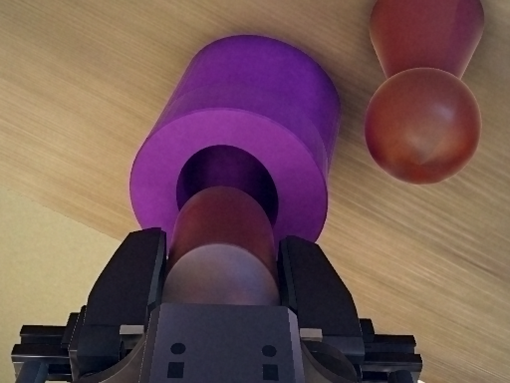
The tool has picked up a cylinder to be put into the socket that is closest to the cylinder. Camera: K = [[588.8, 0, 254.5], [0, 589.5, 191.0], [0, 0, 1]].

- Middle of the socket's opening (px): (227, 201)
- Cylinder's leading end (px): (223, 242)
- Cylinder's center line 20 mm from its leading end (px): (222, 272)
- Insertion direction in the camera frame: [0.11, -0.50, 0.86]
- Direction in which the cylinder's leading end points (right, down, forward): [-0.03, -0.40, 0.92]
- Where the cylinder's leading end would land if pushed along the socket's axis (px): (225, 234)
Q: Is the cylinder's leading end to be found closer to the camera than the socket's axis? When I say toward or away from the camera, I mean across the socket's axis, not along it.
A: No
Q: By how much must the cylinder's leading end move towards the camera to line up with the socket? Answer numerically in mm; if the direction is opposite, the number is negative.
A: 13.0
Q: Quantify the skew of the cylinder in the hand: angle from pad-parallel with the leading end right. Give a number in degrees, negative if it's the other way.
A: 0
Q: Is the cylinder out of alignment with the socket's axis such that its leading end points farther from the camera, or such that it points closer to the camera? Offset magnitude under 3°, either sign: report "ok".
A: Farther
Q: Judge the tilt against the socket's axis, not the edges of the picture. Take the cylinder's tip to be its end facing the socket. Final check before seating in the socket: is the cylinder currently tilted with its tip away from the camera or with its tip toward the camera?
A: It is tilted with its tip 9° away from the camera.
